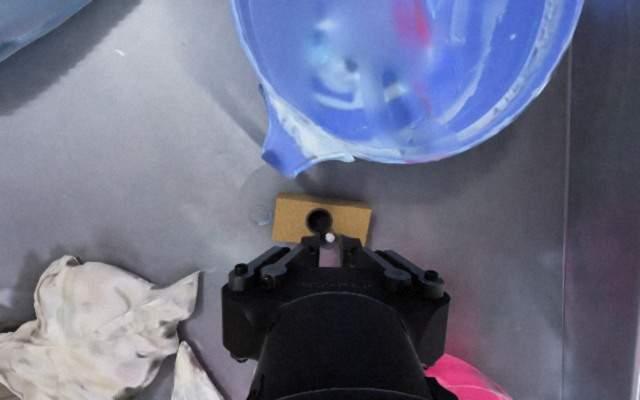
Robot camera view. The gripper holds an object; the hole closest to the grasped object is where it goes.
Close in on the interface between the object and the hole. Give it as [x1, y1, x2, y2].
[290, 190, 390, 290]
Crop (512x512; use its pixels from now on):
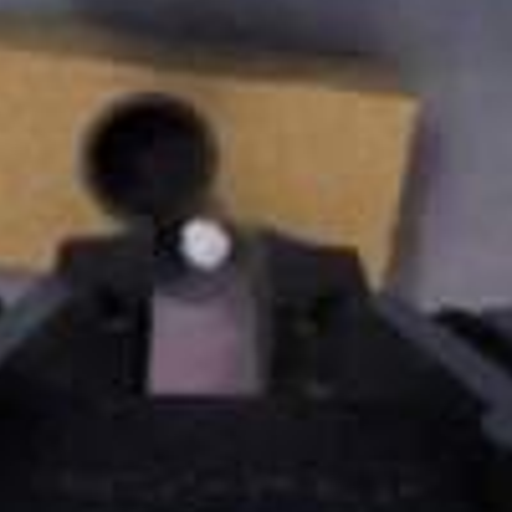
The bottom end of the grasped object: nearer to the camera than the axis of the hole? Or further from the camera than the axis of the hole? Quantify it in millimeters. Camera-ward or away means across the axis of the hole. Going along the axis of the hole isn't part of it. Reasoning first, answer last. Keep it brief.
Leading end at [198, 248], hole at [149, 161]
Gap along the axis ≈ 12.3 mm
Pushed straight in, it lands at [189, 224]
Its miss has a component of 72.4 px further from the camera
Scale that way ≈ 5.64 px/mm
Offset = 72.4 / 5.64 = 12.8 mm
So: further, 12.8 mm
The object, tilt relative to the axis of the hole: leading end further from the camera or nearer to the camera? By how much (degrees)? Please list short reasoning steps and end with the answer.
Leading end at [198, 248]
30 mm back along its center line: [206, 242]
If it were straight, that would be at [221, 320]
The difference has a component of 73.8 px nearer to the camera
At about 6.63 px/mm, that's 73.8 / 6.63 = 11.1 mm
Its back end leans asin(11.1 / 30) = 22° that way, so its leading end points further from the camera
So: further, 22°
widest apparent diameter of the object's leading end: 114 px
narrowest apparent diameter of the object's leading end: 112 px
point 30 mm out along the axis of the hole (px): [165, 218]
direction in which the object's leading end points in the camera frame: [-0.01, 0.16, 0.99]
